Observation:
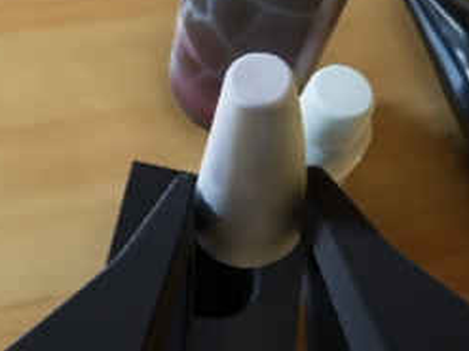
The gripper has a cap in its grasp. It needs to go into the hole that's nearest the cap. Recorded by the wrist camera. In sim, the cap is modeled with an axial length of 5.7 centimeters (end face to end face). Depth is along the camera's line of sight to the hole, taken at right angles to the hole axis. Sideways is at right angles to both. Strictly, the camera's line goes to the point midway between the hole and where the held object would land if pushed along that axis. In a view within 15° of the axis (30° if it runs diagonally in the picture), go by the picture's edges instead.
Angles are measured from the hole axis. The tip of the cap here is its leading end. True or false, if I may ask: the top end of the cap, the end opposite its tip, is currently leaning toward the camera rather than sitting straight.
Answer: True

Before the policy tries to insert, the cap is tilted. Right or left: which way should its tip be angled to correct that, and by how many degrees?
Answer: Left, 7 degrees

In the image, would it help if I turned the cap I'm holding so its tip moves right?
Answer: No

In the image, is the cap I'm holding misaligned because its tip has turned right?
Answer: Yes

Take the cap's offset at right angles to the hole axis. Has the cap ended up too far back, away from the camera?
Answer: Yes

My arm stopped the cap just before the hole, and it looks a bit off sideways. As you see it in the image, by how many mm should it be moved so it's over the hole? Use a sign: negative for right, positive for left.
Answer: +1.8 mm

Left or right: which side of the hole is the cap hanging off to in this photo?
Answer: right

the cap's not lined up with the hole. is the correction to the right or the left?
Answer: to the left
